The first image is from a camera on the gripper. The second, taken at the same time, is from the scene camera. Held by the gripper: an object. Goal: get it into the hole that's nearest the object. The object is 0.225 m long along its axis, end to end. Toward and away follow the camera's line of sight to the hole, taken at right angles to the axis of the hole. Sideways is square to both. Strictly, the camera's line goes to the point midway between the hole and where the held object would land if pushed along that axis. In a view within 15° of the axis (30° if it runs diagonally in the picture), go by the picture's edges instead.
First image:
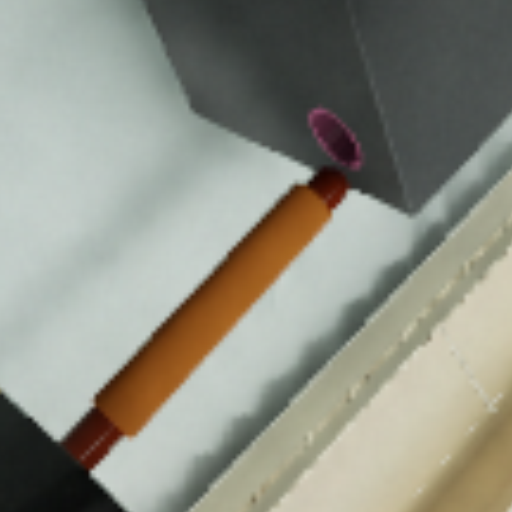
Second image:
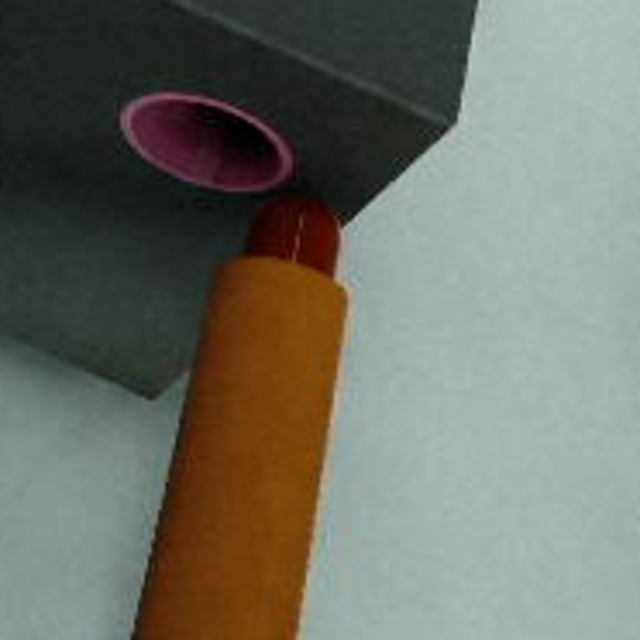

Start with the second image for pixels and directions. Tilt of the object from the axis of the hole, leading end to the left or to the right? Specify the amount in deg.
left, 2°

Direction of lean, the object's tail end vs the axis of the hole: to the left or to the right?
right

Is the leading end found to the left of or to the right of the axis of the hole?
right

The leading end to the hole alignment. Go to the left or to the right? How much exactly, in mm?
left, 8 mm

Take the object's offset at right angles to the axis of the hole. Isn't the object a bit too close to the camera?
No
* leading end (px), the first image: [339, 175]
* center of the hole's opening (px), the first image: [335, 138]
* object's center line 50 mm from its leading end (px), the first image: [150, 376]
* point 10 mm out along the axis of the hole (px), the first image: [298, 174]
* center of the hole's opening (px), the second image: [205, 144]
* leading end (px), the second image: [299, 208]
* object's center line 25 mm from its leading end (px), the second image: [240, 503]
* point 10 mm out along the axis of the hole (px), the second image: [173, 248]
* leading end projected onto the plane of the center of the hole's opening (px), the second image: [302, 197]
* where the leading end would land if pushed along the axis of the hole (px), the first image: [343, 171]

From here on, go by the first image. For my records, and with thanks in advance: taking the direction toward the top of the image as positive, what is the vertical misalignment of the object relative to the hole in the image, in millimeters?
-5 mm

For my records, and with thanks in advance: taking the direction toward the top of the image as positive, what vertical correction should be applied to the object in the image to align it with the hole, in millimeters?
+5 mm
